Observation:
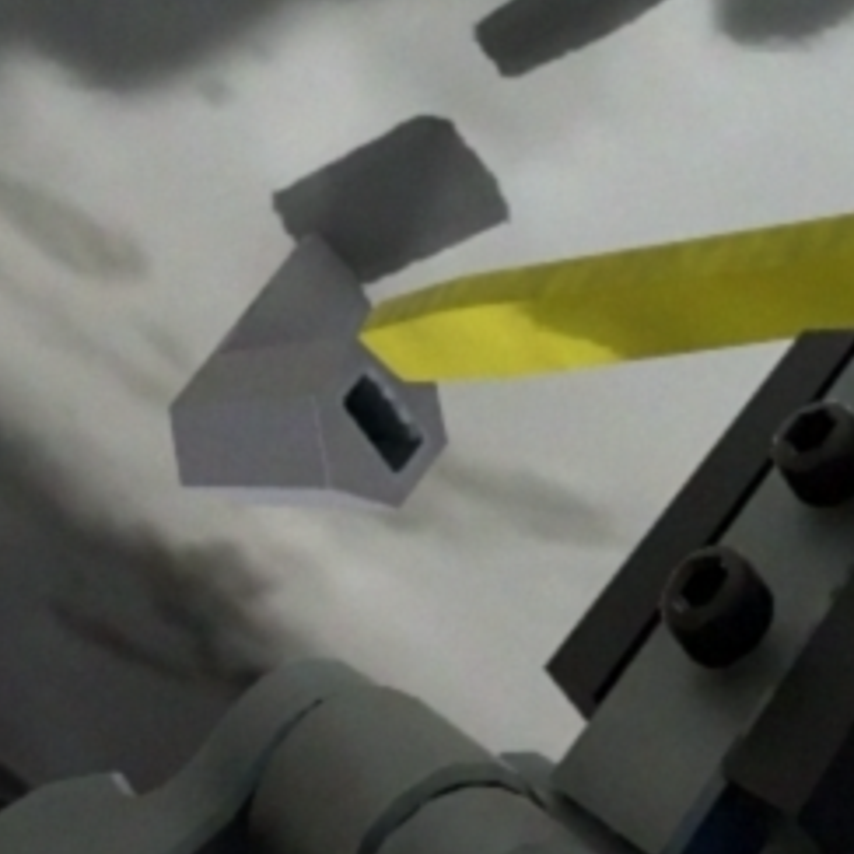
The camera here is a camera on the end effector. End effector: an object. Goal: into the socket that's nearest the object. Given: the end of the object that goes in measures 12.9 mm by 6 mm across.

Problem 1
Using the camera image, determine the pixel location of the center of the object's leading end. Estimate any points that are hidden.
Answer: (388, 341)
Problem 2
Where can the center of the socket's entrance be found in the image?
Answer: (383, 420)
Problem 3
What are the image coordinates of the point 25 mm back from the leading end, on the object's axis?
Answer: (513, 323)
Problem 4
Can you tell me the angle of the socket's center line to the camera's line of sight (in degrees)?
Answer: 36
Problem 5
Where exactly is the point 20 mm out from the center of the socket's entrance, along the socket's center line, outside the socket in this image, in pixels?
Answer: (473, 416)
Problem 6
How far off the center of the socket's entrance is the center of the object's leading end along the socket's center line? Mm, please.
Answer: 16.7 mm
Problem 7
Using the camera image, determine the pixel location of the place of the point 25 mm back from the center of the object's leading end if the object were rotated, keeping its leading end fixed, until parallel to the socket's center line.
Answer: (515, 326)
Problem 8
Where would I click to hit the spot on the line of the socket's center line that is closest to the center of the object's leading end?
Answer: (457, 416)
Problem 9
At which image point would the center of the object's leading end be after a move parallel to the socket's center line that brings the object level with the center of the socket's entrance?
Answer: (317, 350)
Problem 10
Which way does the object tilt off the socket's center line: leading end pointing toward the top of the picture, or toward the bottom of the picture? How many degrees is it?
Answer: 1° down
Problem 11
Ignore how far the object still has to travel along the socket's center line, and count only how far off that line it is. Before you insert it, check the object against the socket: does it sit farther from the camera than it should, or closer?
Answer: Closer
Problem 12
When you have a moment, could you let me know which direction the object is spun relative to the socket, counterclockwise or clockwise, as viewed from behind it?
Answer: Counterclockwise
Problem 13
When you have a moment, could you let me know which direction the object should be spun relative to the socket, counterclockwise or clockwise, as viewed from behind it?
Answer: Clockwise
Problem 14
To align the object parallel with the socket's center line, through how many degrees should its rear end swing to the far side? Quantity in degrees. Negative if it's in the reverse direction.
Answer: 1
